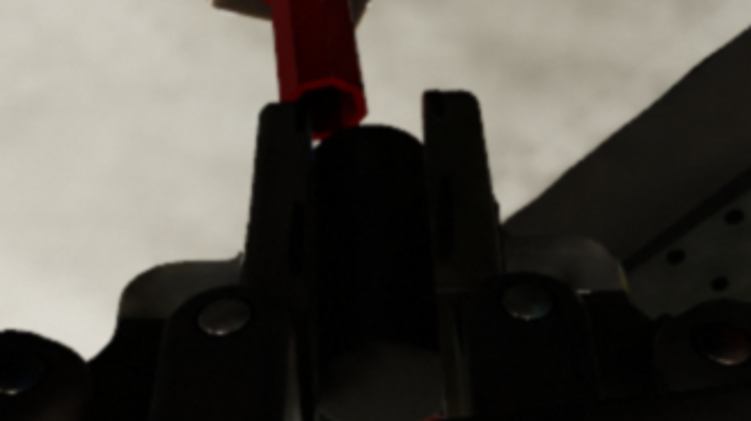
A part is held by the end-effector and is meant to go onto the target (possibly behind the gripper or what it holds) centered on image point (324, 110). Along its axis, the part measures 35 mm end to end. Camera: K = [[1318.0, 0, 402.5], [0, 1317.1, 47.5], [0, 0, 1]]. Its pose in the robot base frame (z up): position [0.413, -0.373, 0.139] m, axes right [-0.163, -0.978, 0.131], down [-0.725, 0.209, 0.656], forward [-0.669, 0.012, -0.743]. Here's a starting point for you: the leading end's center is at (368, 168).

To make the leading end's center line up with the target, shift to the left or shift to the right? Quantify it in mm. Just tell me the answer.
4.8 mm left

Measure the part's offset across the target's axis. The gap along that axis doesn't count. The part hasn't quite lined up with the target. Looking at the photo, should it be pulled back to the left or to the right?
It should be pulled back to the left.

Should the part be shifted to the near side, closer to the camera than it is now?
No

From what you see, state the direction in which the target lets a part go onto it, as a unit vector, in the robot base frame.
[0.00, 0.00, -1.00]

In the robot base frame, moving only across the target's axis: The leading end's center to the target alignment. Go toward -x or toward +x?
-x

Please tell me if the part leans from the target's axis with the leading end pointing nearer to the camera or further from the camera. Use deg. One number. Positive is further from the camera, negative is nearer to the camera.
+1

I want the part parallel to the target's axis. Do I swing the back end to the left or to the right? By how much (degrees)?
3 degrees right

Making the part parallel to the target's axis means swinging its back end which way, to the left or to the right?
right

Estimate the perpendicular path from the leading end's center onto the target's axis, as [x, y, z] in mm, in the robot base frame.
[-2.5, 5.1, 0.0]

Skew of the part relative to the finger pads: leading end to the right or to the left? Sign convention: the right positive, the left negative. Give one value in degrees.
-2

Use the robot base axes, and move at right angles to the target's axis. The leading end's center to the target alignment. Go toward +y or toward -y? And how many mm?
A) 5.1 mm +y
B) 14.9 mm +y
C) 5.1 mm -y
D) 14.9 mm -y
A

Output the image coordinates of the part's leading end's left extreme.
(305, 174)

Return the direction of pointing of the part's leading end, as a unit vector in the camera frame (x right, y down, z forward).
[-0.07, -0.64, 0.76]

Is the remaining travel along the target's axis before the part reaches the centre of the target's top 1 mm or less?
no

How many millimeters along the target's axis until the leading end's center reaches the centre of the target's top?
15.3 mm

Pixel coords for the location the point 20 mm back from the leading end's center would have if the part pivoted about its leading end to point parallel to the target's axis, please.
(386, 287)

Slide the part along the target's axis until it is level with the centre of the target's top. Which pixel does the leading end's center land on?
(356, 90)

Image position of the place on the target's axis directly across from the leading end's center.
(334, 188)
